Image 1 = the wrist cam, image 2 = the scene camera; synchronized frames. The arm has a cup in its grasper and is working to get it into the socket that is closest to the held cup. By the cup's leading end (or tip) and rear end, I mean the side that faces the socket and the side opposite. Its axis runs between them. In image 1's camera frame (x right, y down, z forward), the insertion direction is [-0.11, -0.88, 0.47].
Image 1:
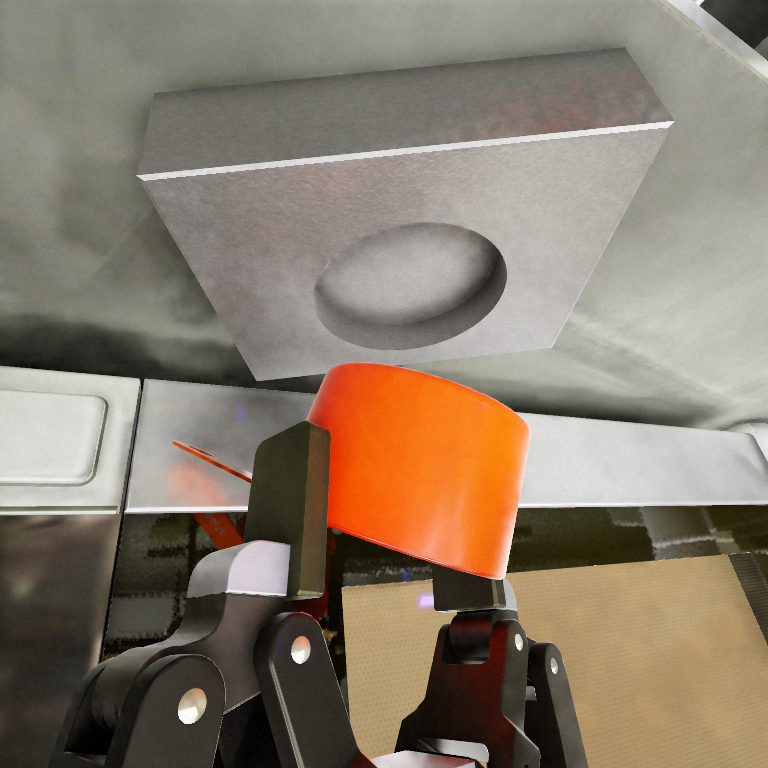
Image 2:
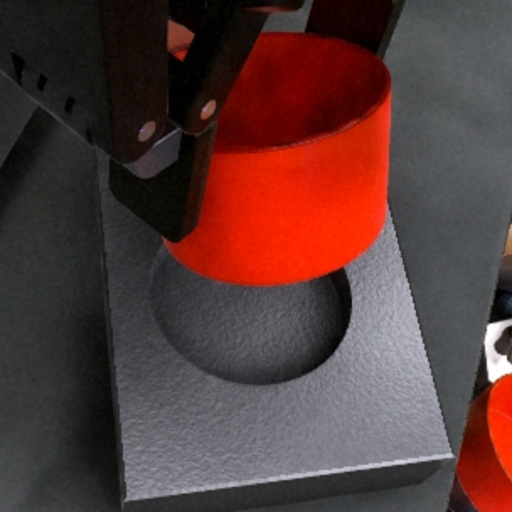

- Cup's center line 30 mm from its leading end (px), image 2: (261, 119)
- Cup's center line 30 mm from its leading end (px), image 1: (395, 502)
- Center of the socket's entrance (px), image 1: (410, 297)
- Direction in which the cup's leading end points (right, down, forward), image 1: [0.31, -0.92, 0.24]
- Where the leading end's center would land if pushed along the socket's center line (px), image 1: (408, 297)
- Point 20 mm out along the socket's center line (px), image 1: (419, 348)
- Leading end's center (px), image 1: (426, 402)
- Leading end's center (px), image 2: (275, 221)
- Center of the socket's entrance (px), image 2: (253, 290)
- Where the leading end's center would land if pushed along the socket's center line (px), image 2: (254, 289)
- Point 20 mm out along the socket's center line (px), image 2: (263, 258)

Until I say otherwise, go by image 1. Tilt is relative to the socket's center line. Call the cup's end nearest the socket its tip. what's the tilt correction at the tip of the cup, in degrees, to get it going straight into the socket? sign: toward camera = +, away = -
-10°
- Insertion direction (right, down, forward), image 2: [-0.27, 0.43, 0.86]

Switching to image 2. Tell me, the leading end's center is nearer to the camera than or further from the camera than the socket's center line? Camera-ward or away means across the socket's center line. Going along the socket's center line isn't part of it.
Further

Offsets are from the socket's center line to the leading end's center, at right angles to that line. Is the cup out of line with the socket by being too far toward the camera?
No
